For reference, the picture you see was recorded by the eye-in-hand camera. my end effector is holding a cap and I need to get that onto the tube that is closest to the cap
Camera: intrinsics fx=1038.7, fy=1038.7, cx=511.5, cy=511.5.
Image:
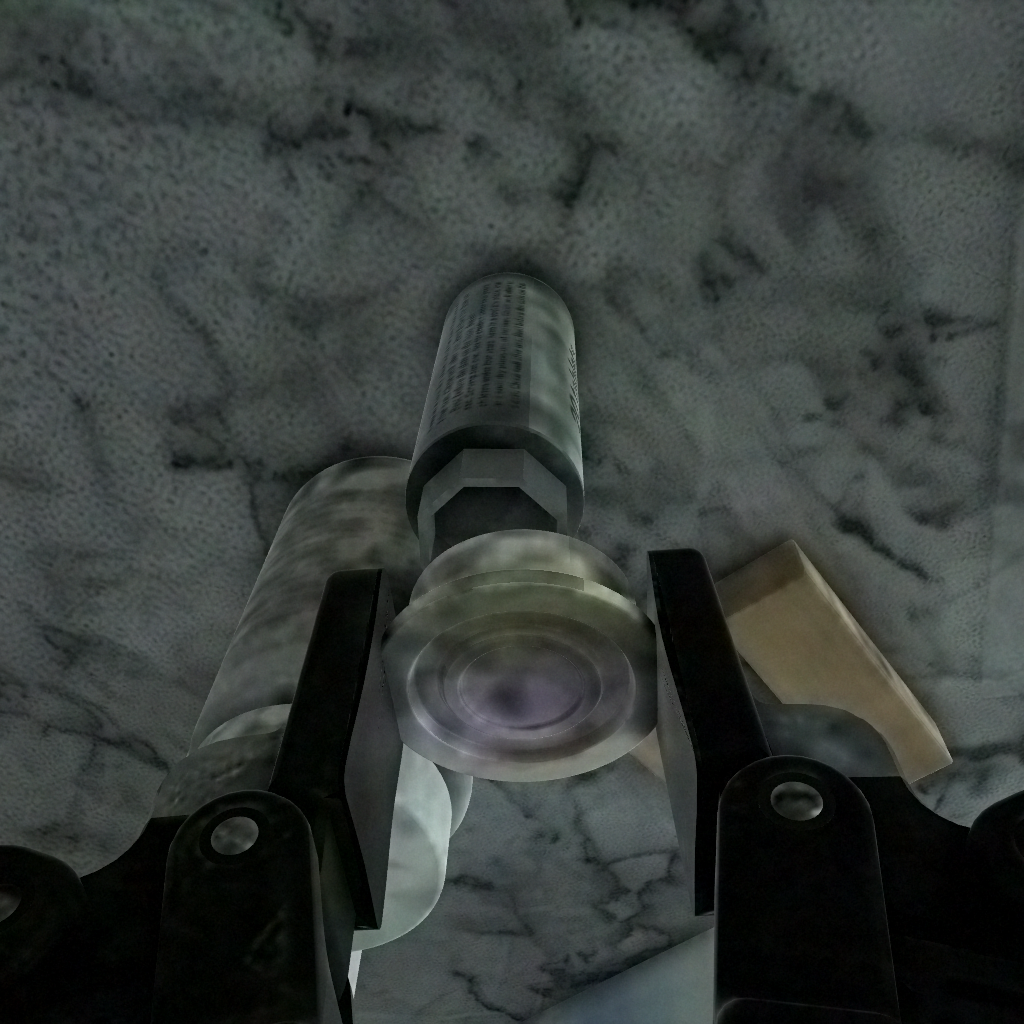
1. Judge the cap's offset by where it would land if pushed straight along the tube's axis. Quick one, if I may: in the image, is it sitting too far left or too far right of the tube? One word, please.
right
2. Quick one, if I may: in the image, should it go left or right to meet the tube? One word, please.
left
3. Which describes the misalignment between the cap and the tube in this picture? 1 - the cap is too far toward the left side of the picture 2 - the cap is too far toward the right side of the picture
2
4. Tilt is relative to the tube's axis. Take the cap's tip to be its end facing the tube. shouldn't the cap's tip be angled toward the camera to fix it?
no
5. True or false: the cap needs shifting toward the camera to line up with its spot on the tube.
False
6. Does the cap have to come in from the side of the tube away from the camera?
No
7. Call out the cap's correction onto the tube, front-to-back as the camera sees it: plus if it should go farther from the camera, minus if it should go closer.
+5.5 mm
